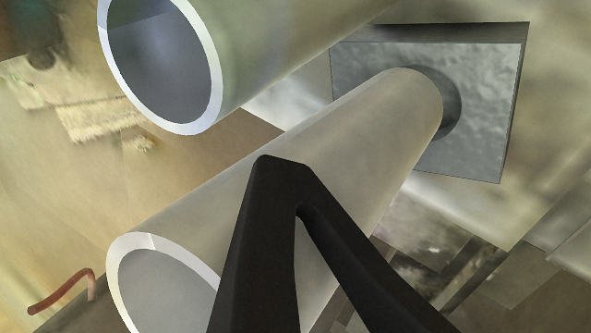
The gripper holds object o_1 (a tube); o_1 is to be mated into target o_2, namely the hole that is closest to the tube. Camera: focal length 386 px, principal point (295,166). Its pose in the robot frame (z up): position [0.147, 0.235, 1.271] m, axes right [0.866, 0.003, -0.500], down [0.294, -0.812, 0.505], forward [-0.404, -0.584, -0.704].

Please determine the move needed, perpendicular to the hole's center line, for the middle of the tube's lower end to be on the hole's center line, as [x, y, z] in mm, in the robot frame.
[7.3, 1.6, 0.0]
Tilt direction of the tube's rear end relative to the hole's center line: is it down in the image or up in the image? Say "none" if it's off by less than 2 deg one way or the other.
Up
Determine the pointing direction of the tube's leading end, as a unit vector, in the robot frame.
[-0.01, -0.14, -0.99]
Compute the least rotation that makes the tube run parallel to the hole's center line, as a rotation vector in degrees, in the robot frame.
[8, 0, 0]
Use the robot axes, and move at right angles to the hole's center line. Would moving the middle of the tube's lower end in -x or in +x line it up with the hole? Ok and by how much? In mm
7.3 mm +x
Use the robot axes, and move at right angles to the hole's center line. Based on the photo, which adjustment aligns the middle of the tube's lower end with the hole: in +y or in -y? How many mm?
1.6 mm +y
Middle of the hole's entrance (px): (416,105)
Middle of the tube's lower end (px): (399,109)
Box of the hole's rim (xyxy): [376, 63, 461, 143]
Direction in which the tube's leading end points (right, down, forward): [0.49, -0.39, 0.78]
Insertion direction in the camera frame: [0.50, -0.50, 0.70]
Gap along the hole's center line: 6.6 mm
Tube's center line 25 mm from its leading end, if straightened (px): (383,129)
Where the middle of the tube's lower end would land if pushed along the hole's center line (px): (402,105)
